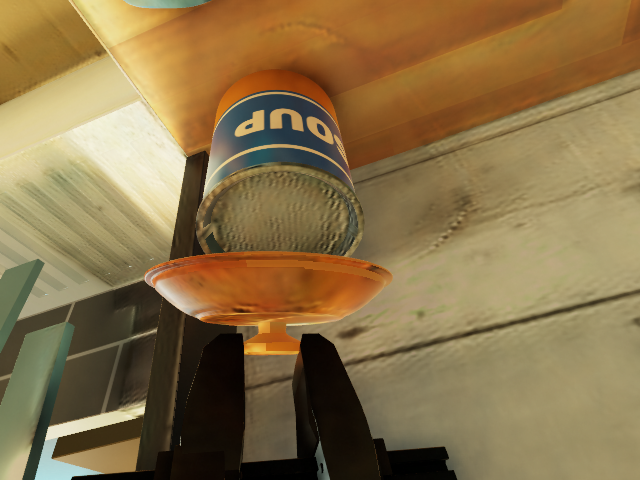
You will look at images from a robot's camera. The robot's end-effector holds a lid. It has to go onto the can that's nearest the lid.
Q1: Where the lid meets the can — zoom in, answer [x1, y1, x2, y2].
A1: [100, 90, 460, 450]
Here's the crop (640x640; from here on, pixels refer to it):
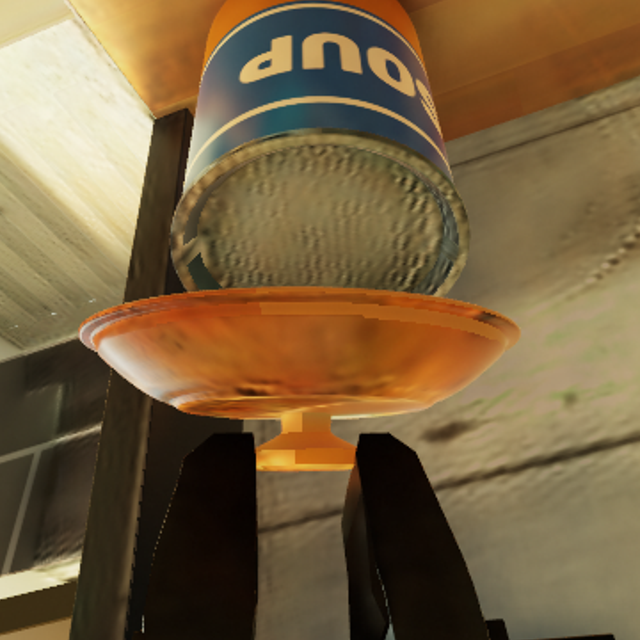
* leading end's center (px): (307, 342)
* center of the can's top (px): (324, 256)
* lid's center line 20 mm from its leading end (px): (306, 445)
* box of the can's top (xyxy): [168, 134, 470, 345]
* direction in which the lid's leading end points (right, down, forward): [-0.02, -0.96, 0.30]
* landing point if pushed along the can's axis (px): (305, 253)
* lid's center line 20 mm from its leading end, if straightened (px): (309, 430)
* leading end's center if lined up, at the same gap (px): (328, 344)

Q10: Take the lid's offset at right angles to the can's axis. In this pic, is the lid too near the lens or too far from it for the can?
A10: Too near

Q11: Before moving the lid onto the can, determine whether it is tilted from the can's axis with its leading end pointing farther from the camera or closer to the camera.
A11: closer

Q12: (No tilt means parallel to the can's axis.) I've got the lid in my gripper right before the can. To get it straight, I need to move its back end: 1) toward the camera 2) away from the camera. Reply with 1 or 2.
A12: 1
